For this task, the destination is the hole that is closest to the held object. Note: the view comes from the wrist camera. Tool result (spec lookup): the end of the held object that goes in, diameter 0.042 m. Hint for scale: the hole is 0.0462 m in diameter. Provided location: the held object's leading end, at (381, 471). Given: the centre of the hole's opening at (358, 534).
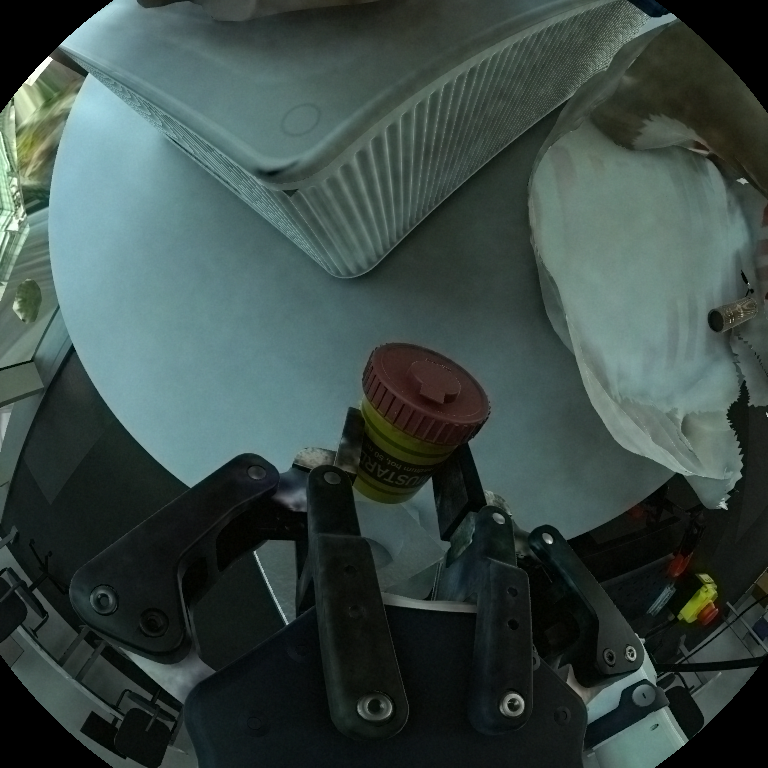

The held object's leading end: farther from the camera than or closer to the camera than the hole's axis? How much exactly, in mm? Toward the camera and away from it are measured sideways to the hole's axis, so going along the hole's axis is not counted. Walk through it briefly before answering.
Leading end at (381, 471), hole at (358, 534)
Gap along the axis ≈ 36.6 mm
Pushed straight in, it lands at (375, 519)
Its miss has a component of 16.5 px farther from the camera
Scale that way ≈ 1.49 px/mm
Offset = 16.5 / 1.49 = 11.1 mm
=> Farther, 11.1 mm

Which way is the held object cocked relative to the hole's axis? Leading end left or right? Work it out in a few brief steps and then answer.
Leading end at (381, 471)
50 mm back along its center line: (429, 386)
If it were straight, that would be at (394, 373)
The difference has a component of 34.9 px right
At about 2.67 px/mm, that's 34.9 / 2.67 = 13.1 mm
Its back end leans asin(13.1 / 50) = 15° that way, so its leading end points left
=> Left

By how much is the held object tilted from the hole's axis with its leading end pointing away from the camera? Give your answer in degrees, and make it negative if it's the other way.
5

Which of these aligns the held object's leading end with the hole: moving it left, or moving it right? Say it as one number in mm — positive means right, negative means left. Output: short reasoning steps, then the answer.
Leading end at (381, 471), hole at (358, 534)
Gap along the axis ≈ 36.6 mm
Pushed straight in, it lands at (375, 519)
Its miss has a component of 15.1 px right
Scale that way ≈ 1.92 px/mm
Offset = 15.1 / 1.92 = 7.9 mm
=> -7.9

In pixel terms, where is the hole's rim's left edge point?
(313, 527)

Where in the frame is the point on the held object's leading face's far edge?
(384, 443)

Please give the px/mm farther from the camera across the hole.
1.5

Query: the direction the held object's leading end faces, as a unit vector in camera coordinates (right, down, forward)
[-0.35, 0.78, 0.52]

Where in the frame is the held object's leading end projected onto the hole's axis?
(362, 486)
